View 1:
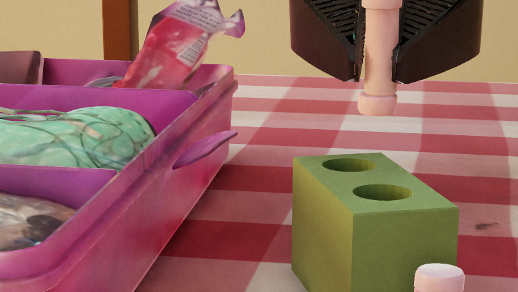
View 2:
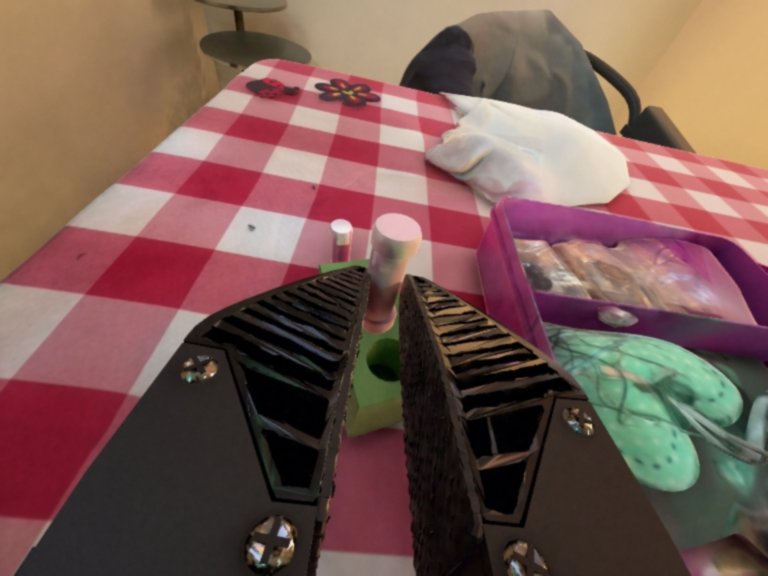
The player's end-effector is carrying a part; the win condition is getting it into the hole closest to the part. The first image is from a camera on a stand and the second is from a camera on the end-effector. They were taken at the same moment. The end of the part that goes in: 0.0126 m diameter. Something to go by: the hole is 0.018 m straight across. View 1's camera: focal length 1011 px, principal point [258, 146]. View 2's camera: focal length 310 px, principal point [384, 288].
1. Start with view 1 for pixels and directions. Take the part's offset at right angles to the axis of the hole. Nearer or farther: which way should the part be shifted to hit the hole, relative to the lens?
Farther

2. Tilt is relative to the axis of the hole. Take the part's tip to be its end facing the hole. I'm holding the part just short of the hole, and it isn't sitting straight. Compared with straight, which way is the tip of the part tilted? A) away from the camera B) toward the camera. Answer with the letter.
A

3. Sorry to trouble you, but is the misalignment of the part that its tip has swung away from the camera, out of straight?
Yes

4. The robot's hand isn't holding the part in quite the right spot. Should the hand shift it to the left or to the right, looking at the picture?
It should shift it to the left.

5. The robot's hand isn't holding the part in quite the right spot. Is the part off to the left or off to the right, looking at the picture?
It's off to the right.

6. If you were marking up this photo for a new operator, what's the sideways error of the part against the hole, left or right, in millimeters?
Right, 8.6 mm
